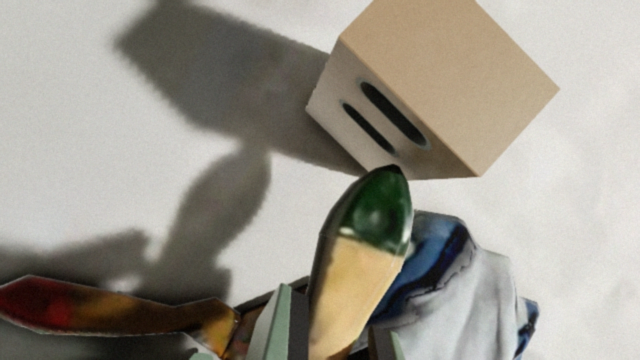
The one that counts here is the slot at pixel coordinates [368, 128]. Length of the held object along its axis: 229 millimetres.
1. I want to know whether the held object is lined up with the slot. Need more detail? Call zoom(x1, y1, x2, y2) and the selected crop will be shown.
zoom(200, 0, 560, 360)
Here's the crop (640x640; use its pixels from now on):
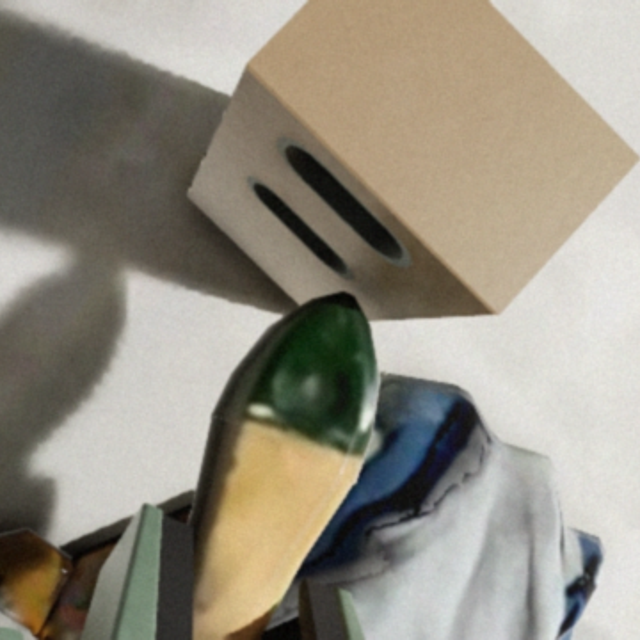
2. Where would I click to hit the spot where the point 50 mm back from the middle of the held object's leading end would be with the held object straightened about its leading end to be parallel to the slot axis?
(207, 445)
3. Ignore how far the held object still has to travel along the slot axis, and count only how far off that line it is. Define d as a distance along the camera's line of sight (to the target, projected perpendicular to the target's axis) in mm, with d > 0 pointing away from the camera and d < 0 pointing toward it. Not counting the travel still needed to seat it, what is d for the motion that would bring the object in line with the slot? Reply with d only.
-5.9
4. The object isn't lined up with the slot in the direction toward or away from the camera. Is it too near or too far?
Too far
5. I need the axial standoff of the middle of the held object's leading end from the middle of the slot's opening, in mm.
2.6 mm
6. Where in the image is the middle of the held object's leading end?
(347, 295)
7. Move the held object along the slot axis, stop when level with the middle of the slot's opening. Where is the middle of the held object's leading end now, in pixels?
(354, 287)
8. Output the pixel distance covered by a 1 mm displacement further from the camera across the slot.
1.0
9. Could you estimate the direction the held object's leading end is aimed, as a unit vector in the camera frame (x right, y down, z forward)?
[0.41, -0.89, 0.22]
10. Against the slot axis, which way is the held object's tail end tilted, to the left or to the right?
right
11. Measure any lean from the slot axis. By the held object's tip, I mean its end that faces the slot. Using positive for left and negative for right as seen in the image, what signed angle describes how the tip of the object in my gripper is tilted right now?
19°
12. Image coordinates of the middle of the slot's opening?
(299, 229)
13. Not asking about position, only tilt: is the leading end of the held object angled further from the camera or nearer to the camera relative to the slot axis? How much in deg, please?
further, 7 degrees
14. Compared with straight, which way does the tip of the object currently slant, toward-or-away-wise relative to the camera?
Away from the camera
